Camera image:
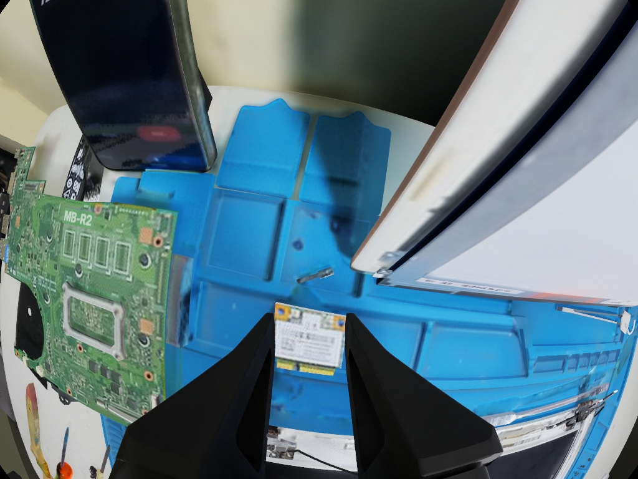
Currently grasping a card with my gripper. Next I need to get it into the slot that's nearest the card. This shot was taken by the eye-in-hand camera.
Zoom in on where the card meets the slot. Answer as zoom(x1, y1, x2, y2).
zoom(140, 119, 500, 479)
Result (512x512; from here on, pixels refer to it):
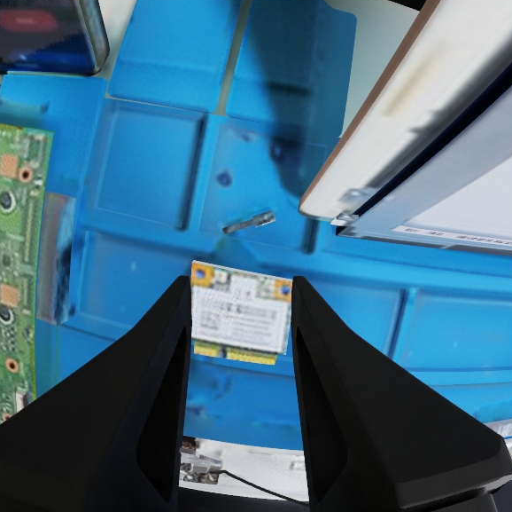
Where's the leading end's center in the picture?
(239, 313)
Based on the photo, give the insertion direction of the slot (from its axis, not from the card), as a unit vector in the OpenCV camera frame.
[-0.01, 0.09, 1.00]
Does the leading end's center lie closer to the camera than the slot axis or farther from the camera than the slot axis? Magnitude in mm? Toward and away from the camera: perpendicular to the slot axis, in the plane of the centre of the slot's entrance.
0.3 mm closer
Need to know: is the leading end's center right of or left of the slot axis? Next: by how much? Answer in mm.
0.5 mm right
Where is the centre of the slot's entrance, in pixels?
(237, 310)
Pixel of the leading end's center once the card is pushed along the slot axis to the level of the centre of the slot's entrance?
(239, 309)
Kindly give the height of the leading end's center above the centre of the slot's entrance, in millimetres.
4.9
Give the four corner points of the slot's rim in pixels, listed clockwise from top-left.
(86, 229), (406, 288), (386, 370), (75, 314)
